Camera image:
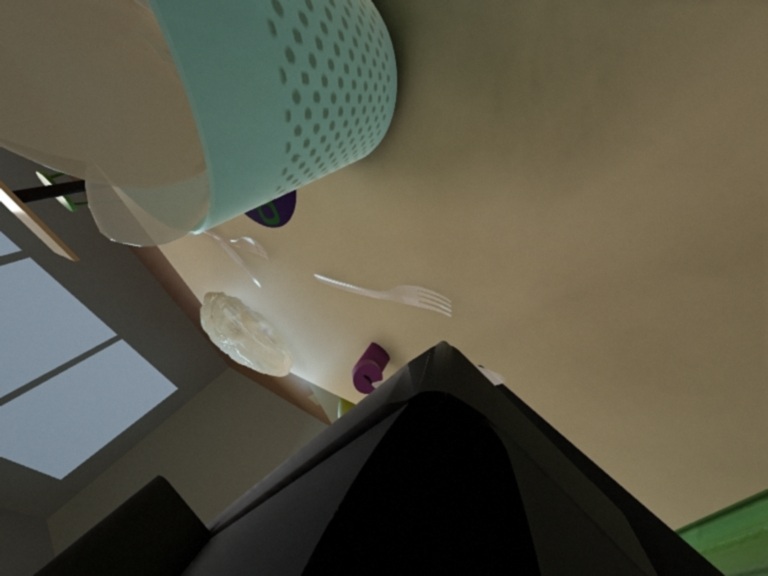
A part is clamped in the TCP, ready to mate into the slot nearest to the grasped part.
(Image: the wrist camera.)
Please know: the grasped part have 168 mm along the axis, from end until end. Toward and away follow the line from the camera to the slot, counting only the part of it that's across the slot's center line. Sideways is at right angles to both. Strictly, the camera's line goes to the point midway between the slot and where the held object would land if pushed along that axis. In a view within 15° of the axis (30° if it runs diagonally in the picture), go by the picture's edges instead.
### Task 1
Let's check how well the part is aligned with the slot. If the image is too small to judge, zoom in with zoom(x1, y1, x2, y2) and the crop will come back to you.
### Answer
zoom(310, 340, 410, 440)
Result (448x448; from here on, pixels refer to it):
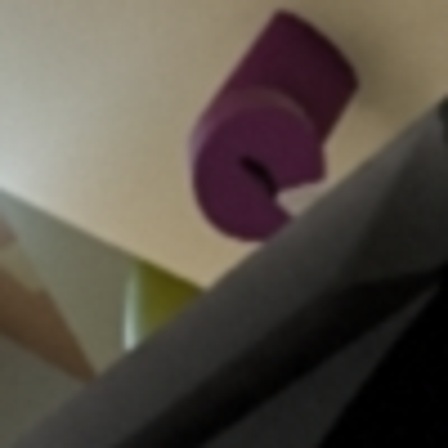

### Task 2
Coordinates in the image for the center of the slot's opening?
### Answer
(260, 174)

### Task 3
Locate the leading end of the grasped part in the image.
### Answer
(291, 213)

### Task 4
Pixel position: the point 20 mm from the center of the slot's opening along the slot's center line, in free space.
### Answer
(274, 209)

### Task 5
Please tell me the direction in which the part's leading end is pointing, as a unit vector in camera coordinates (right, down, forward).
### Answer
[-0.24, 0.42, 0.87]

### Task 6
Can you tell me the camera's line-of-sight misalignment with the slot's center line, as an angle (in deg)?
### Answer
22°

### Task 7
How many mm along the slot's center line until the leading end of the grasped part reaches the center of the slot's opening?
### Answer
Hard to tell at this size: about 4 to 31 mm. A closer look would help.

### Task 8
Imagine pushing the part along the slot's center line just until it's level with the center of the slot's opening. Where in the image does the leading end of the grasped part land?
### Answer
(274, 173)

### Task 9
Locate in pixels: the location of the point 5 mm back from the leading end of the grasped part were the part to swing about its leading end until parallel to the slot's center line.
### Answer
(296, 223)
